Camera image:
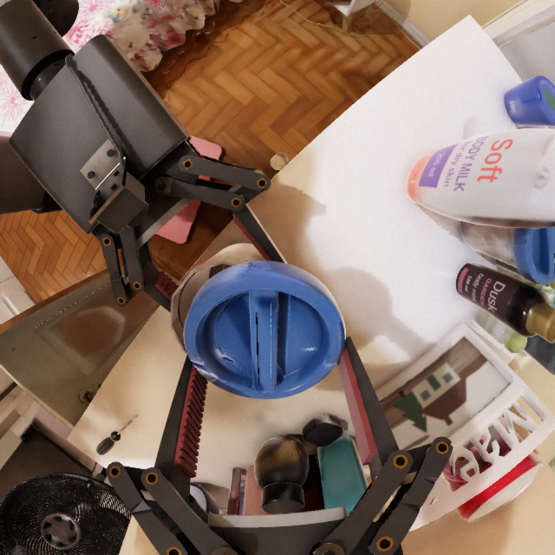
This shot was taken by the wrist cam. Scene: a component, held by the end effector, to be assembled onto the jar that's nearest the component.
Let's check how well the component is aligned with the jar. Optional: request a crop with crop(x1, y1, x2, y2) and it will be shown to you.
crop(90, 200, 380, 490)
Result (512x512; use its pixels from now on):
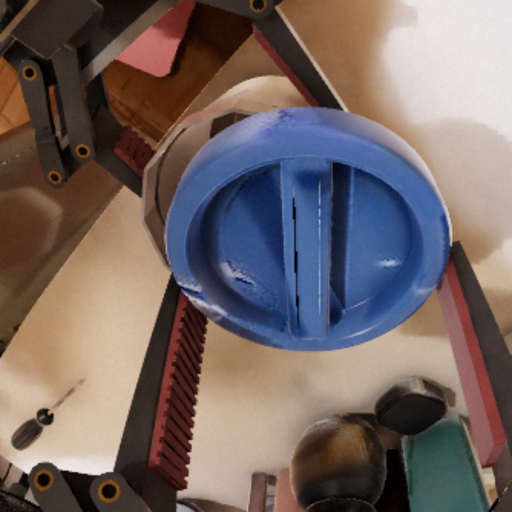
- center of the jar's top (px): (245, 218)
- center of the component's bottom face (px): (307, 228)
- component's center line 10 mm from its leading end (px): (307, 247)
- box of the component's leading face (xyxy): [176, 104, 438, 318]
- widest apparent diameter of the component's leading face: 263 px
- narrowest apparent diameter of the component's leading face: 213 px
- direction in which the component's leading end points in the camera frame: [-0.04, -0.44, 0.90]
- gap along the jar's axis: 8.6 mm
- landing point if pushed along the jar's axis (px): (307, 216)
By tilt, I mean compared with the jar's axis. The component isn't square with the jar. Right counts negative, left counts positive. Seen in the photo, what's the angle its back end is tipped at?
-3°
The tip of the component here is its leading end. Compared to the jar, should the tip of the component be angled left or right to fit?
Right.
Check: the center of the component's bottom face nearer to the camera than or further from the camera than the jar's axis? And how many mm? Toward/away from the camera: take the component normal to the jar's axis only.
5.1 mm nearer
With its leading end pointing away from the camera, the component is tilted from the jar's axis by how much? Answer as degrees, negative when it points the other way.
-9
